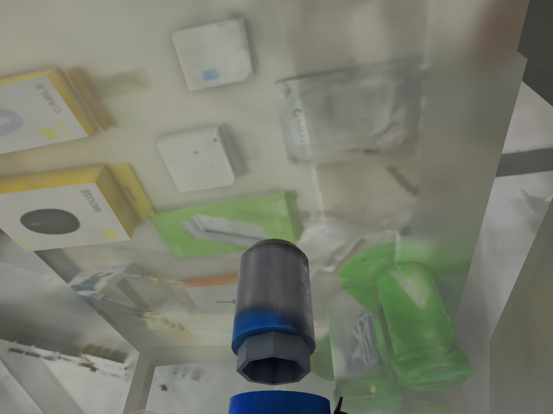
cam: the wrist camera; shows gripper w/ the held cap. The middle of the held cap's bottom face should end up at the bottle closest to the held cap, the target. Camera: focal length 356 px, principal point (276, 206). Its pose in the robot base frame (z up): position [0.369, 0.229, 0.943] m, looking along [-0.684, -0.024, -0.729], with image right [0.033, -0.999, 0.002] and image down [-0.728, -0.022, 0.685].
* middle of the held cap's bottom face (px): (279, 402)
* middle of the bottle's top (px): (273, 371)
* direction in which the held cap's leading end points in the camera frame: [0.02, -0.77, 0.64]
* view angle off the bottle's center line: 68.1°
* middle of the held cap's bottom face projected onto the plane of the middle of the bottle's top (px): (279, 368)
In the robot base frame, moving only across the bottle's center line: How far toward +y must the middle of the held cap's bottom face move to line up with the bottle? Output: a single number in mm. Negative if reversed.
1.6
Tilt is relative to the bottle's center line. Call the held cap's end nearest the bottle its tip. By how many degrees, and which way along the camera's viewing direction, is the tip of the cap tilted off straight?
7.2° toward the camera
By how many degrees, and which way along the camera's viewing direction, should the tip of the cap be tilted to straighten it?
7.2° away from the camera
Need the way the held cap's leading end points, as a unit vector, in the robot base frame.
[0.13, -0.02, -0.99]
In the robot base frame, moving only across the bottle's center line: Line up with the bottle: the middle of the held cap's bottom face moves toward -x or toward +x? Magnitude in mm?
2.2 mm -x
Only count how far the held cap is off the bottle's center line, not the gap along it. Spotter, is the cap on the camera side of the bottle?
Yes
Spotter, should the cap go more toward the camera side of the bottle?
No
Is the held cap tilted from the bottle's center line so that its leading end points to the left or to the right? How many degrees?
1.5° right
